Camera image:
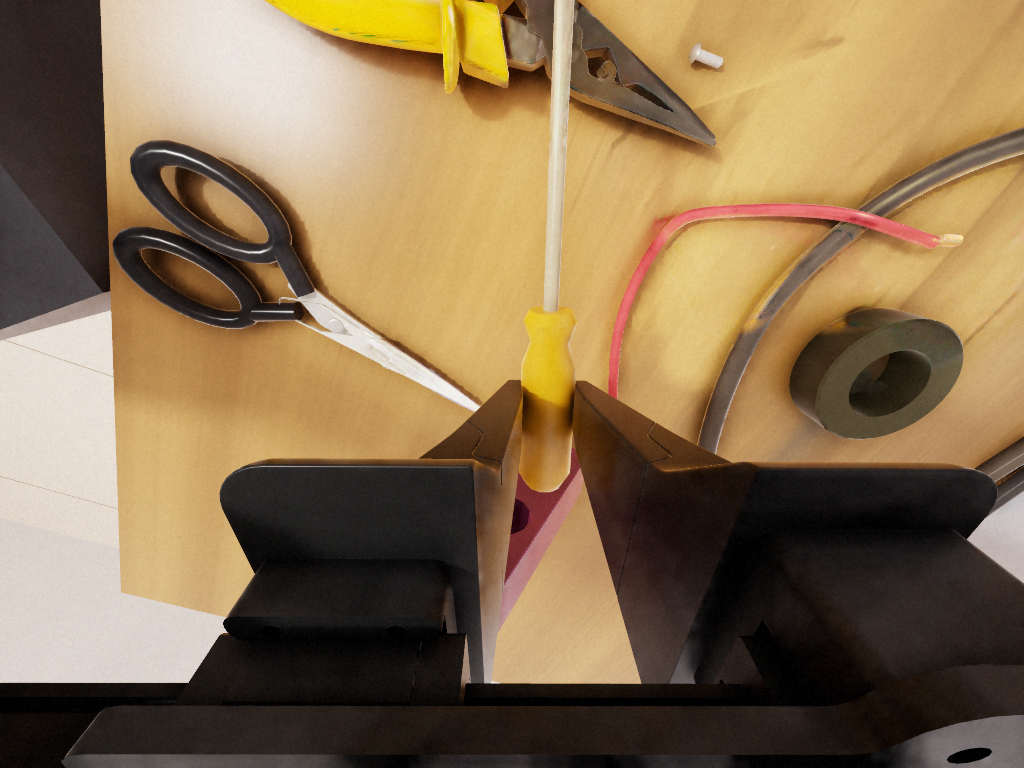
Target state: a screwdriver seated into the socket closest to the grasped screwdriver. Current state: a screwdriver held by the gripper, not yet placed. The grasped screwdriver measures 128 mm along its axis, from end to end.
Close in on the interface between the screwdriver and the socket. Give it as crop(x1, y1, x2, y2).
crop(270, 300, 680, 710)
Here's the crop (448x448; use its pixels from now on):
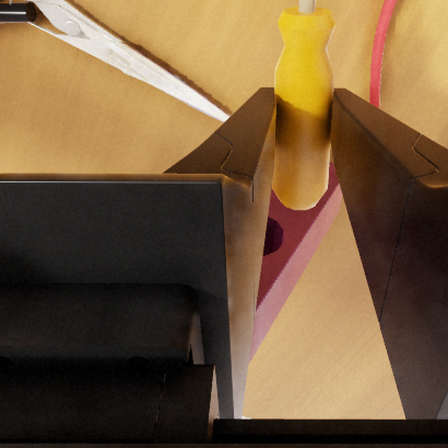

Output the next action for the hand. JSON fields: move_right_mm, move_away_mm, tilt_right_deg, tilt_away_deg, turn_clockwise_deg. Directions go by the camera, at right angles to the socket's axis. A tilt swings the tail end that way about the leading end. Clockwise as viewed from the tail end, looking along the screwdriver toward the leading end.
{"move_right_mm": -11.9, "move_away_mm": 6.2, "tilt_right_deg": 5, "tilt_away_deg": -3, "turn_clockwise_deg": 0}

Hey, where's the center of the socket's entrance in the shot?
(257, 233)

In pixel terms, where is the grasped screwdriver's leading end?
(298, 200)

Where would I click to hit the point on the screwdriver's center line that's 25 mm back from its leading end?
(301, 128)

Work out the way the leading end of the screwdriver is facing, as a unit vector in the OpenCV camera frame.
[0.00, 0.92, 0.39]

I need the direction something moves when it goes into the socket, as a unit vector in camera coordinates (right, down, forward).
[-0.09, 0.89, 0.45]

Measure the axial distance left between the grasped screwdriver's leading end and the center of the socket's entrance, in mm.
23.0

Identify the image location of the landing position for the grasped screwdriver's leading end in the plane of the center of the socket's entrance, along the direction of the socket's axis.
(289, 253)

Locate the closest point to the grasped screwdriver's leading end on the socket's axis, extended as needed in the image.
(262, 181)

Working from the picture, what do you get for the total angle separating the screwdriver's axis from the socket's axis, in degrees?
6
